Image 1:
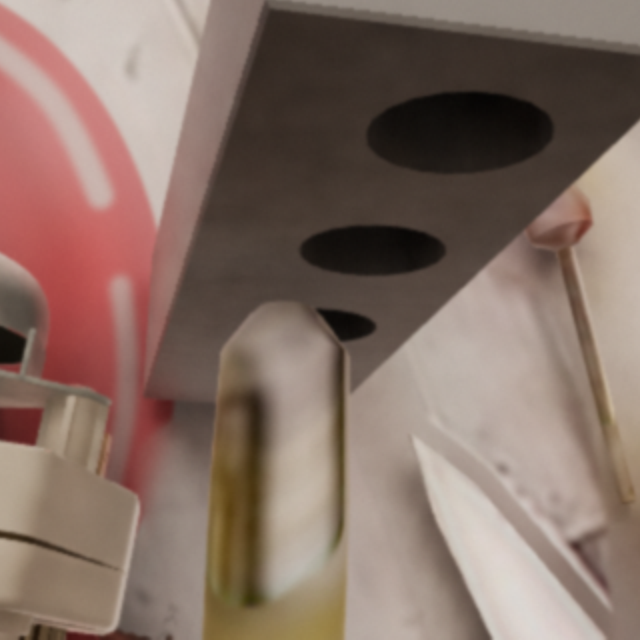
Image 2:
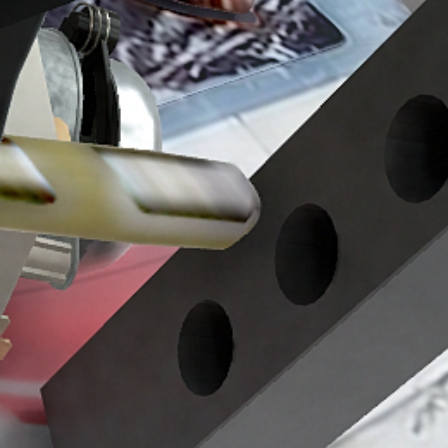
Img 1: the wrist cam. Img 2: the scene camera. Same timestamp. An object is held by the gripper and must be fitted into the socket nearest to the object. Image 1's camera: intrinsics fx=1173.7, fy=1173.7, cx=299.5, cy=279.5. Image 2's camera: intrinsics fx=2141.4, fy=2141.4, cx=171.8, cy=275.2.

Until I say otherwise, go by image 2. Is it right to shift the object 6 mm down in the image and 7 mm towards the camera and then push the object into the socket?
Yes. It's already straight, so go ahead.

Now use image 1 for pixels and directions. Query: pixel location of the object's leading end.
[286, 308]

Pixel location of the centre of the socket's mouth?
[372, 251]

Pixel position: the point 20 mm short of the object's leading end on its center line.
[279, 494]

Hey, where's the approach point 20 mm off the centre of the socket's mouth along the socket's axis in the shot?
[371, 431]

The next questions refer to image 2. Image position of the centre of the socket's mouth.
[305, 254]

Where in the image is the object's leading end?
[250, 208]

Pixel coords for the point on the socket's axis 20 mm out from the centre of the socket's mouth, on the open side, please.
[201, 243]

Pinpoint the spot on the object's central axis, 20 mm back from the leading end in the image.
[142, 197]

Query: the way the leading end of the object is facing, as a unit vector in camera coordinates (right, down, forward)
[0.84, 0.07, 0.54]

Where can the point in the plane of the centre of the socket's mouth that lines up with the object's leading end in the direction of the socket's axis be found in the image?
[284, 213]

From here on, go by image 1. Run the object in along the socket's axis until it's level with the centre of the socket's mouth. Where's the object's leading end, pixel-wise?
[288, 250]

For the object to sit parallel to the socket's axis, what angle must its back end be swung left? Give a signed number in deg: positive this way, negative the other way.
-1

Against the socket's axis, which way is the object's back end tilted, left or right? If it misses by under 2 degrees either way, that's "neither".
neither

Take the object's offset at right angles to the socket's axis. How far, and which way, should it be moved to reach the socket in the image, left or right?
9 mm right
